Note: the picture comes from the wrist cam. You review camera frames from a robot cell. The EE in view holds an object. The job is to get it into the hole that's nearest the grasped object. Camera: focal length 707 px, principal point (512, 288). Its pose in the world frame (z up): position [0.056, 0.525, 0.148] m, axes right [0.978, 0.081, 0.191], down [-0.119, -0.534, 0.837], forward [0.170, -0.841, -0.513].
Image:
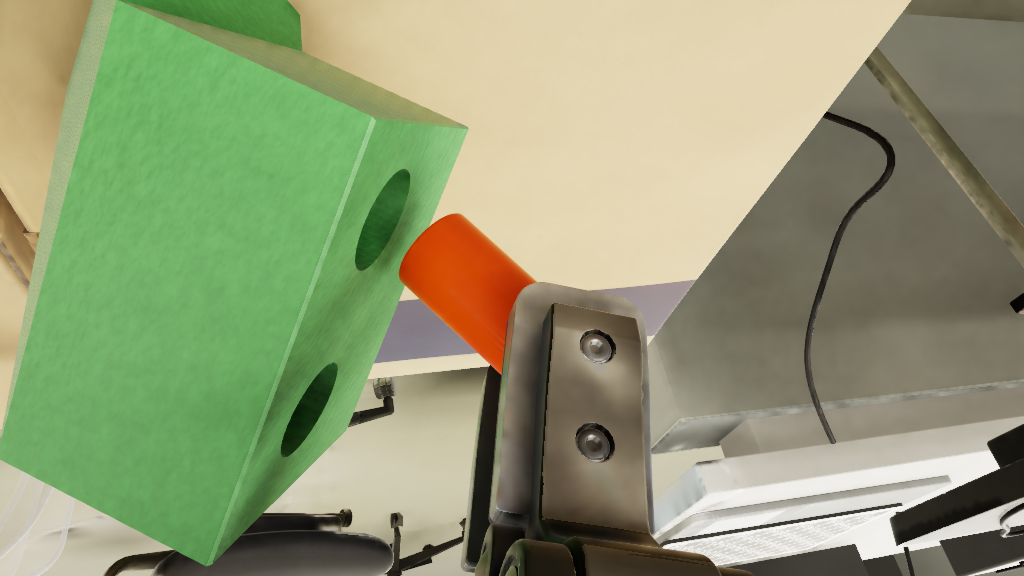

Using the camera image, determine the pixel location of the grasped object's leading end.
(431, 247)

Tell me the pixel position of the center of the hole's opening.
(383, 220)

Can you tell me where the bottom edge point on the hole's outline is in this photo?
(359, 270)

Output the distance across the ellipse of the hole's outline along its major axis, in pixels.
112 px

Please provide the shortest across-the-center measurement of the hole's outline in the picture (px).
31 px

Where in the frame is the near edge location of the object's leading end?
(415, 237)

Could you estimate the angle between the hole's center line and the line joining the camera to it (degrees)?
74 deg

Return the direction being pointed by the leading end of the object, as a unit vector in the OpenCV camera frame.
[-0.72, -0.65, 0.26]

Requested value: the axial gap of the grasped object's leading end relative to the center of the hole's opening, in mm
8.0 mm

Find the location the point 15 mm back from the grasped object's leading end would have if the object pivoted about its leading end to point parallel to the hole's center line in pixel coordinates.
(505, 282)

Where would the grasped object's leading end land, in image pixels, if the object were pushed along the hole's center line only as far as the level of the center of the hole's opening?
(392, 229)

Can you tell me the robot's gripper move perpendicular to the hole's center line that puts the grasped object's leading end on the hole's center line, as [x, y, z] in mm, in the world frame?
[-1.3, 6.9, 3.1]

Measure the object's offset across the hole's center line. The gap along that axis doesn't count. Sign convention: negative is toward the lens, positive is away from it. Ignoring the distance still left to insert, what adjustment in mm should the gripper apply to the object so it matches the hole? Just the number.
-7.7

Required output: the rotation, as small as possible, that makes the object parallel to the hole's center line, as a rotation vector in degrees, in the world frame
[2, 20, 0]

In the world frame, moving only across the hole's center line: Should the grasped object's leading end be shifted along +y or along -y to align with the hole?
+y

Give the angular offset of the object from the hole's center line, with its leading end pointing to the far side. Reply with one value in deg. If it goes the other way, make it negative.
12

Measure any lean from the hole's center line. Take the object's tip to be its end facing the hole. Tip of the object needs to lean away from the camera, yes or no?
No
